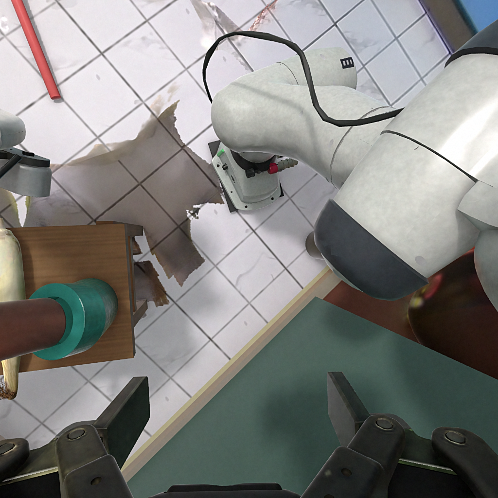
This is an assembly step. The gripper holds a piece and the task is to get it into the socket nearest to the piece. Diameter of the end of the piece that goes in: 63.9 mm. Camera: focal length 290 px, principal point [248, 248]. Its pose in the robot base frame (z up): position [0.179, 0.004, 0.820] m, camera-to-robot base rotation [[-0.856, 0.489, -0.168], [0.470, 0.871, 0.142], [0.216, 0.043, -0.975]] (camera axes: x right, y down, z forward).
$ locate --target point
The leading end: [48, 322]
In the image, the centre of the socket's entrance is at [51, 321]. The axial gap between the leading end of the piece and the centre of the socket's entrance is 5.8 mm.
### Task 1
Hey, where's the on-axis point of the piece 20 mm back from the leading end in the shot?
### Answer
[32, 325]

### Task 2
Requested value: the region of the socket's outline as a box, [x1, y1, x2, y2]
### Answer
[31, 296, 73, 346]

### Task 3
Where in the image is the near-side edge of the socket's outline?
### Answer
[73, 318]

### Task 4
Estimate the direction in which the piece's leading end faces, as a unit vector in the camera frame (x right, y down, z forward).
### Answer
[0.29, 0.07, 0.95]

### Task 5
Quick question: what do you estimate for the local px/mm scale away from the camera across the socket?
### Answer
0.6

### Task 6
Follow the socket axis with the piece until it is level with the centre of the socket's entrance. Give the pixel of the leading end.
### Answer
[52, 321]

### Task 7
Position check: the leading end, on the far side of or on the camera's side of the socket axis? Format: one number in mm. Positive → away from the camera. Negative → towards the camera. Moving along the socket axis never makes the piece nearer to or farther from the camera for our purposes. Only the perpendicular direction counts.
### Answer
0

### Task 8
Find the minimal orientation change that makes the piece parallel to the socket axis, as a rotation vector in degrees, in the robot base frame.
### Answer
[-1, -6, -2]

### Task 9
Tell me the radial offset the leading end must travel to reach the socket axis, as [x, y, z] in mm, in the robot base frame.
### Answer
[0.1, -0.7, -0.3]

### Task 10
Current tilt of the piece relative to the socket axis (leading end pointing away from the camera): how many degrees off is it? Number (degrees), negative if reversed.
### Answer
-6

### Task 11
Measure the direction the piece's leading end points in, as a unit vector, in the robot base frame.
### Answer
[-0.38, 0.33, -0.86]

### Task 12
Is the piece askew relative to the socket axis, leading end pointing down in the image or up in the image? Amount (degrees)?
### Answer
2° up
